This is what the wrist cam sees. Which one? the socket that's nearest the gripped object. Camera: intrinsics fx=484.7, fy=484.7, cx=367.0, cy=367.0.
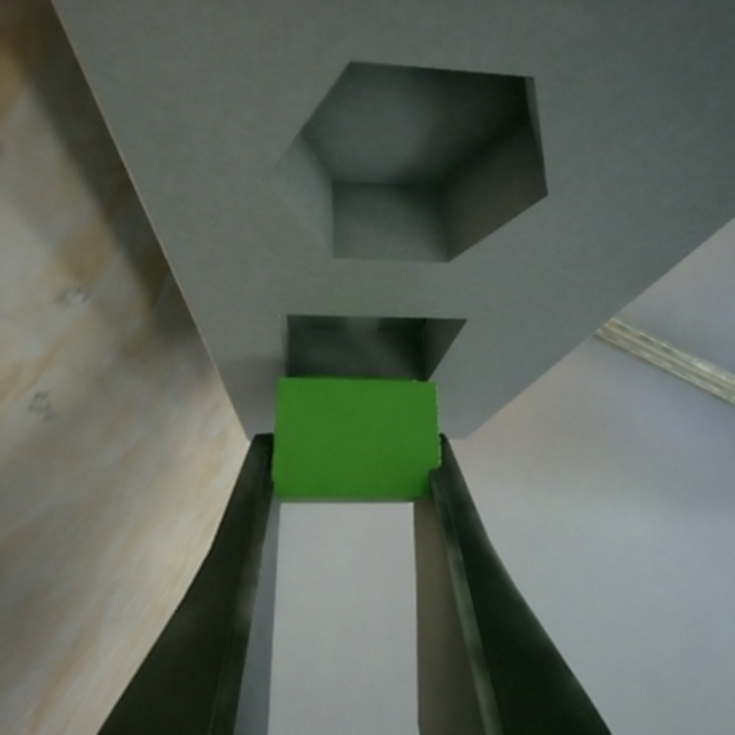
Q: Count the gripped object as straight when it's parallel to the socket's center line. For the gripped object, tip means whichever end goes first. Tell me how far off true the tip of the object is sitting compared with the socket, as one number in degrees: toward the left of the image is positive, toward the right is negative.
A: -1.9°

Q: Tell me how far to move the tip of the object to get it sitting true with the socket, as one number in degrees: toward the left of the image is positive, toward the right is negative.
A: 1.9°

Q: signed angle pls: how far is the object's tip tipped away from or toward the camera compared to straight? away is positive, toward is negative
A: -4.8°

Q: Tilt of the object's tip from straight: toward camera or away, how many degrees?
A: Toward, 4.8°

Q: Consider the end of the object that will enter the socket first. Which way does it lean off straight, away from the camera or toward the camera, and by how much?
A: Toward the camera, 4.8°

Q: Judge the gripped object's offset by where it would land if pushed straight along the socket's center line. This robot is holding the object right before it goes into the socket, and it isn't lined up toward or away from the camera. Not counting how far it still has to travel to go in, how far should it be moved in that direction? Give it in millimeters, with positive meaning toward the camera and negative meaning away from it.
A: +13 mm

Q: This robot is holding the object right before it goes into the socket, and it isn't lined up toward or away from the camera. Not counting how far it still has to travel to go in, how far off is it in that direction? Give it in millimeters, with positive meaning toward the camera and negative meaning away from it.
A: -13 mm

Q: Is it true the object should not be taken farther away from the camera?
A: Yes

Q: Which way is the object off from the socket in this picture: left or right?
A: left
